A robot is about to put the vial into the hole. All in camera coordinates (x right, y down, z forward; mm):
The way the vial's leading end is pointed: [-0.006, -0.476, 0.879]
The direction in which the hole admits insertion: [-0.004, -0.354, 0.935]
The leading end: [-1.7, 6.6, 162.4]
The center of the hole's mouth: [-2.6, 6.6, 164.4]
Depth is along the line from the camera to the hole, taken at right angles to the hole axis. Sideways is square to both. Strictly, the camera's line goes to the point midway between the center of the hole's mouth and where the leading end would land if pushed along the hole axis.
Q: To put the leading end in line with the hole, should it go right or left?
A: left
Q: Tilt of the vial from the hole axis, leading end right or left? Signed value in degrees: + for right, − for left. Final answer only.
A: 0
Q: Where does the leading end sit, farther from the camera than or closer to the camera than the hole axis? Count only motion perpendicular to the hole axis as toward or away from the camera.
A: closer
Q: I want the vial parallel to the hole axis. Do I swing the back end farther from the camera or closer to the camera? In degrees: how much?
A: closer, 8°
